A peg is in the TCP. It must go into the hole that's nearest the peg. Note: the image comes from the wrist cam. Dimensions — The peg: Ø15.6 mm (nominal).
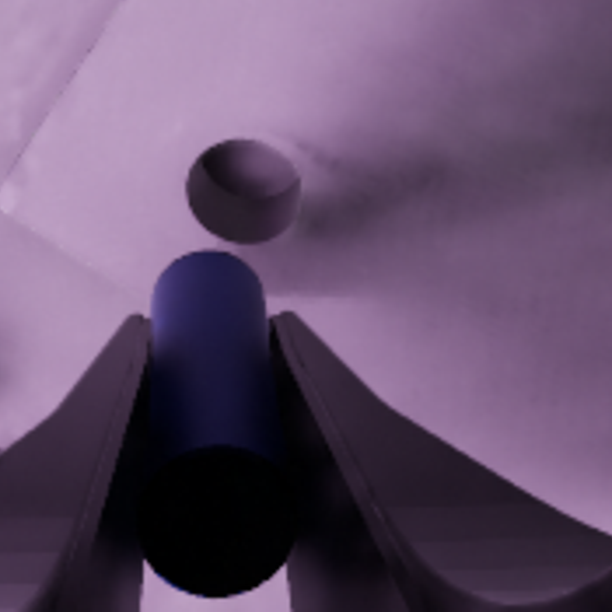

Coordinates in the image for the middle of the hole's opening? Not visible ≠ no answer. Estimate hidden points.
[244, 192]
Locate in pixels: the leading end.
[207, 303]
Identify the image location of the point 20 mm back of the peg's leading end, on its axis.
[211, 375]
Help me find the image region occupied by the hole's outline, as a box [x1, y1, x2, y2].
[187, 139, 301, 243]
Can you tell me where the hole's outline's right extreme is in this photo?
[301, 204]
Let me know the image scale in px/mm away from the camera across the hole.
6.1
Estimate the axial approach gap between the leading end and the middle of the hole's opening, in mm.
15
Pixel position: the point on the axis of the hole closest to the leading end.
[233, 247]
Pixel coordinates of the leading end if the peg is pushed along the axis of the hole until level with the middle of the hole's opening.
[220, 244]
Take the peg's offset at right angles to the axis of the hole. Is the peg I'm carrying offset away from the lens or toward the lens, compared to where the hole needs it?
It's offset away from the lens.
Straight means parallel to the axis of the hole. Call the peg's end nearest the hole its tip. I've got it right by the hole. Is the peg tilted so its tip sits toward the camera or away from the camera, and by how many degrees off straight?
Tip away from the camera, 11°
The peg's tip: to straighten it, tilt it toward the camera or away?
Toward, by 11°.
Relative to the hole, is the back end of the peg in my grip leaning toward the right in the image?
Yes
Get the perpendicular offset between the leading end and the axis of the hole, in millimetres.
9
